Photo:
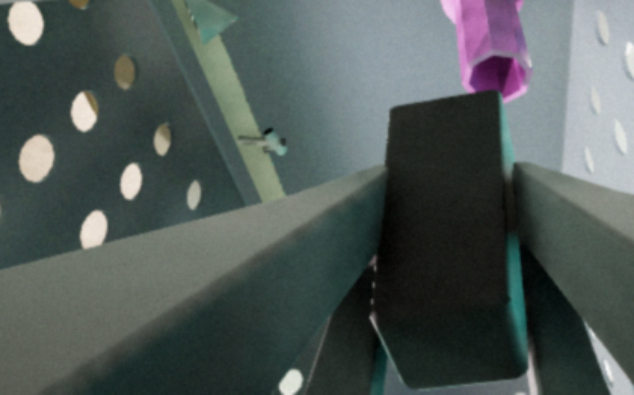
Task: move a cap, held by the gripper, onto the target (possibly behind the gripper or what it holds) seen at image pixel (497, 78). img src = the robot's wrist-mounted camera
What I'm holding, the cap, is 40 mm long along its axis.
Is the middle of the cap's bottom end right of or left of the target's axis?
left
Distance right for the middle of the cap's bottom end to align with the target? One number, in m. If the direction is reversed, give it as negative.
0.0096
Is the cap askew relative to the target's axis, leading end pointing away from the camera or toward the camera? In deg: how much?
away, 6°
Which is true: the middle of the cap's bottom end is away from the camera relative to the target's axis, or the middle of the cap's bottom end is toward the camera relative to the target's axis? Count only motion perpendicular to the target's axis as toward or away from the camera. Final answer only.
toward
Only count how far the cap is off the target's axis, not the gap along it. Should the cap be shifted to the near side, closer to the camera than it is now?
No
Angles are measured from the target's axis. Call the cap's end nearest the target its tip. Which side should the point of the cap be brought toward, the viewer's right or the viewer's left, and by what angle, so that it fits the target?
The viewer's left, 3°
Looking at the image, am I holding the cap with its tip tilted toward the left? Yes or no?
No
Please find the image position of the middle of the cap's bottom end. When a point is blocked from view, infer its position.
(455, 142)
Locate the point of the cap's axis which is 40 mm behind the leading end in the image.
(452, 353)
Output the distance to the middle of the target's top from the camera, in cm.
12.1 cm
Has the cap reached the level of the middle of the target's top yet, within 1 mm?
no
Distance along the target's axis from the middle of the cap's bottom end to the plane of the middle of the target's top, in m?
0.0220 m
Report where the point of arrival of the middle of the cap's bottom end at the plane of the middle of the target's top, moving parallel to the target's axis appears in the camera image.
(449, 67)
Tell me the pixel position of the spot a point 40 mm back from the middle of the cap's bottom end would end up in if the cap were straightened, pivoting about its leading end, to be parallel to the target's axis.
(472, 371)
